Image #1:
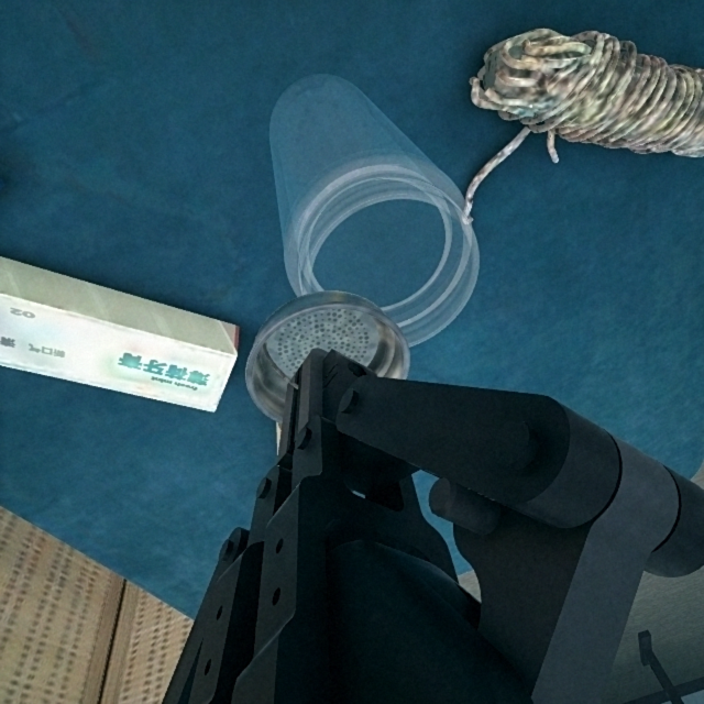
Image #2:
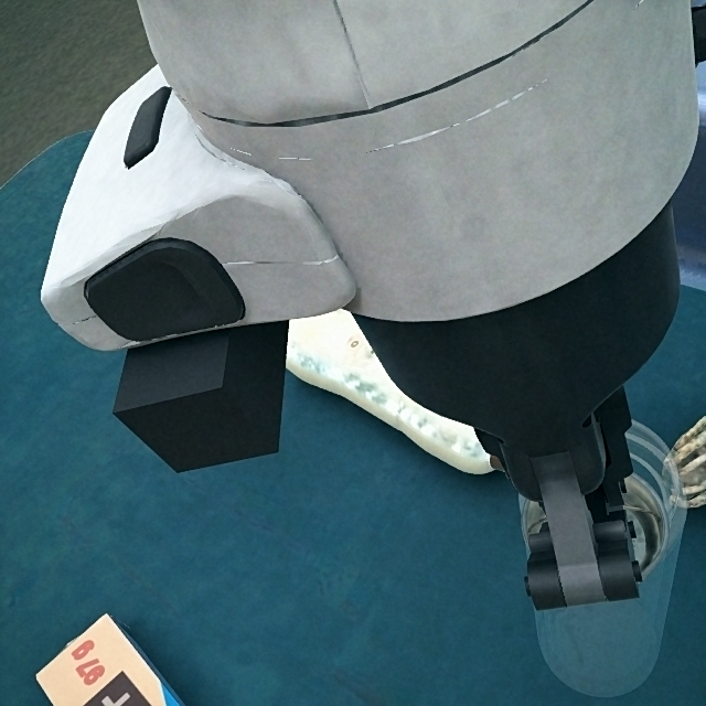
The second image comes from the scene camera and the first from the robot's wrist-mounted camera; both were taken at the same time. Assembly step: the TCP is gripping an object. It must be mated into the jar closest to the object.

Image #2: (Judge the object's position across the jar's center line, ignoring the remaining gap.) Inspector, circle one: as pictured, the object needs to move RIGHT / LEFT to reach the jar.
Right
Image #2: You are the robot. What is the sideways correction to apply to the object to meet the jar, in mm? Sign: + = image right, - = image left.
+2.6 mm
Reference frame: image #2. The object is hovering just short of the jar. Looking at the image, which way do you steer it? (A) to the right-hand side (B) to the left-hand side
A
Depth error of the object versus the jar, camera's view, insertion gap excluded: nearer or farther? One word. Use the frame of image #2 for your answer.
nearer
